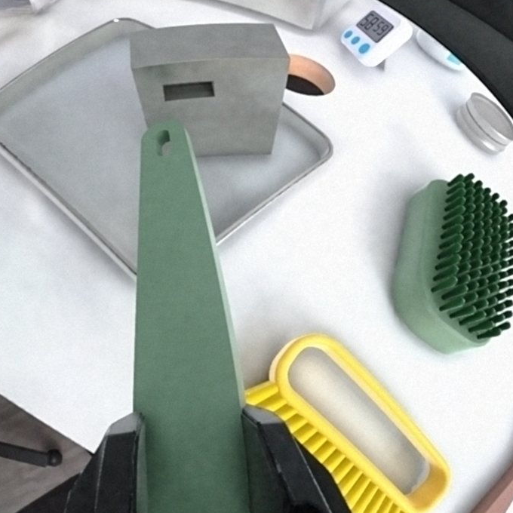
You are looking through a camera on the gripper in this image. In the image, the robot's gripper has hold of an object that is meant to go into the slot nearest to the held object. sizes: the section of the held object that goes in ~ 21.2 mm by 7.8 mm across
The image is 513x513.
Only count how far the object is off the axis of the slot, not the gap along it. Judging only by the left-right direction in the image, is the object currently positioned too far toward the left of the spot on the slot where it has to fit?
Yes
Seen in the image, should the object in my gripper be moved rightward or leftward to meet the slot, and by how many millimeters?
Rightward, 14.3 mm
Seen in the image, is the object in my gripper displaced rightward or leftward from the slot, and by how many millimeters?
Leftward, 14.3 mm
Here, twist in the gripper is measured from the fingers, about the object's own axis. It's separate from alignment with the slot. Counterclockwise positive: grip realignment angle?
-23°
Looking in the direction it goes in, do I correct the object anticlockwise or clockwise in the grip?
clockwise
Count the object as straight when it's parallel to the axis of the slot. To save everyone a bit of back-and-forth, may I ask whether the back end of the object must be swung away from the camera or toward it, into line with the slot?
Away
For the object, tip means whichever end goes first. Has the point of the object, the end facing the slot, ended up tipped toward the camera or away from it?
Away from it
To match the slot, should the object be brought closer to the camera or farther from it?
Closer
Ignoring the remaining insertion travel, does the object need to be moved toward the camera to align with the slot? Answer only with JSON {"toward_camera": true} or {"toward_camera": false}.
{"toward_camera": true}
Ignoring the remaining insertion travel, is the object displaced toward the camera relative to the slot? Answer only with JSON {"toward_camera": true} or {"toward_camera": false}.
{"toward_camera": false}
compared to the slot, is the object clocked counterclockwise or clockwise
counterclockwise
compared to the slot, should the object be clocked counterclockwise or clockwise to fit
clockwise
